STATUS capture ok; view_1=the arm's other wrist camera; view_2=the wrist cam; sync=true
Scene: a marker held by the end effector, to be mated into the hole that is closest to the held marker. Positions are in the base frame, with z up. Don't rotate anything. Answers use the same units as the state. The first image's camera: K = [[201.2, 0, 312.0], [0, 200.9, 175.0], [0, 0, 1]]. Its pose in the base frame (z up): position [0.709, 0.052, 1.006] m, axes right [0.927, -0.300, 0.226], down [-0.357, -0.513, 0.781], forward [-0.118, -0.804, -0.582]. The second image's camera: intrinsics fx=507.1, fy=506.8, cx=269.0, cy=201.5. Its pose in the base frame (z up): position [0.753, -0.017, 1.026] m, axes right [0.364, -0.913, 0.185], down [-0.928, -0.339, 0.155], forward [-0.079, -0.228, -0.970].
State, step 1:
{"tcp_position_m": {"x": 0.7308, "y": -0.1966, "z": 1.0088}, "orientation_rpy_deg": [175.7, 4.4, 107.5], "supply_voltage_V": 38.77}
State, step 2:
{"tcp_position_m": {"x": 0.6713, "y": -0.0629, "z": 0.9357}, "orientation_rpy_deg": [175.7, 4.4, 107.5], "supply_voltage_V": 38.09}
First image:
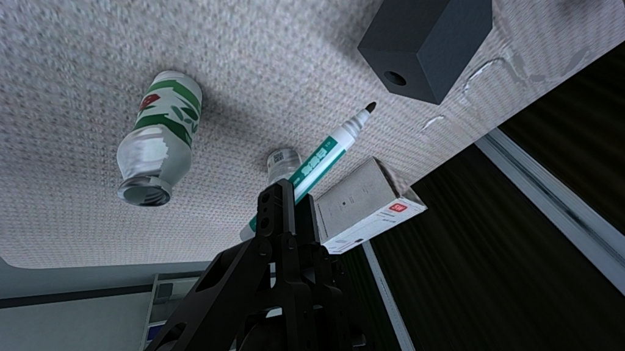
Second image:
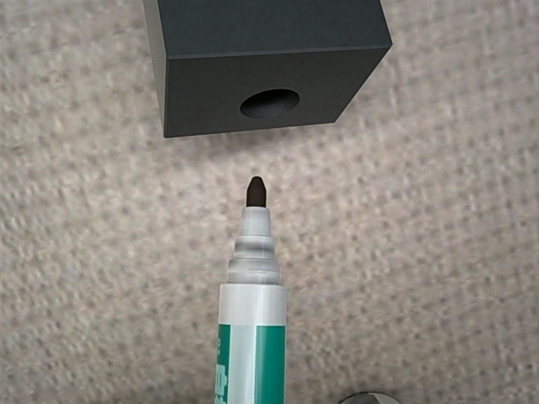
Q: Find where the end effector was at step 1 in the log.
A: {"x": 0.7308, "y": -0.1966, "z": 1.0088}
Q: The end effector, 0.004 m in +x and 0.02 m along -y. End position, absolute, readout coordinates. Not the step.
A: {"x": 0.6753, "y": -0.0829, "z": 0.9357}
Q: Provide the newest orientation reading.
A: [175.7, 4.4, 107.5]
